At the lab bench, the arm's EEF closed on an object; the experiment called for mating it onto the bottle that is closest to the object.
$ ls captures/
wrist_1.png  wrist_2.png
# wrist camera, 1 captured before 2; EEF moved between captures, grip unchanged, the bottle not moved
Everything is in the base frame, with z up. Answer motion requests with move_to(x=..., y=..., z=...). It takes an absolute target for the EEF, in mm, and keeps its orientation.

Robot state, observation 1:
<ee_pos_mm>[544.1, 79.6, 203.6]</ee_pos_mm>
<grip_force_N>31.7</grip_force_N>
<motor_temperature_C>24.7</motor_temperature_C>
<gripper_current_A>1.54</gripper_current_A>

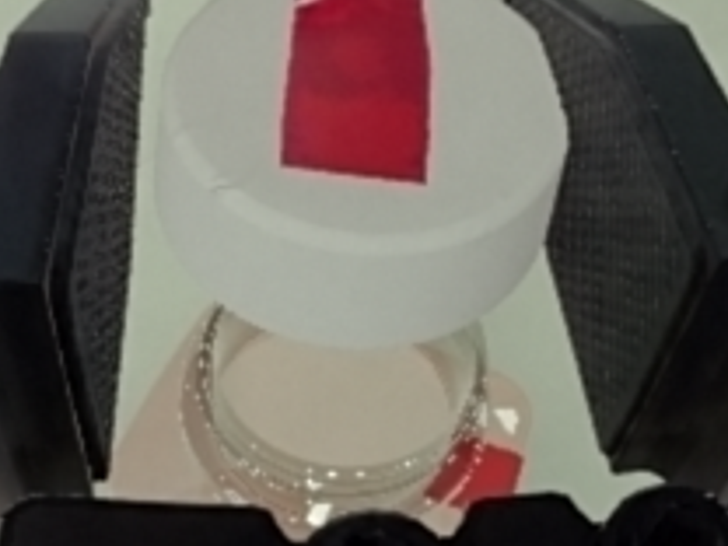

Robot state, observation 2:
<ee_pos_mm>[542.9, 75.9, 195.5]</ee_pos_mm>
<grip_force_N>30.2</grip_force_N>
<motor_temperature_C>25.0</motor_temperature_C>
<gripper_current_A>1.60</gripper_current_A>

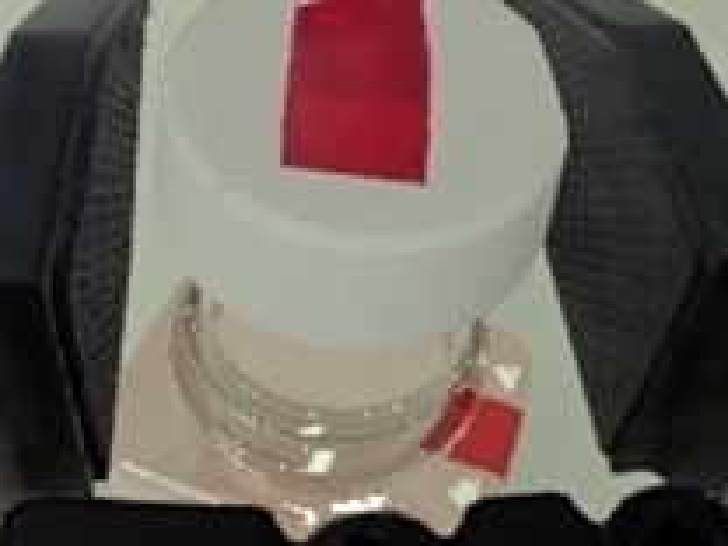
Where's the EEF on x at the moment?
542.9 mm
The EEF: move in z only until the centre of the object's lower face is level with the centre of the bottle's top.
move_to(x=542.9, y=75.9, z=173.5)
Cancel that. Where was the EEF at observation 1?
[544.1, 79.6, 203.6]
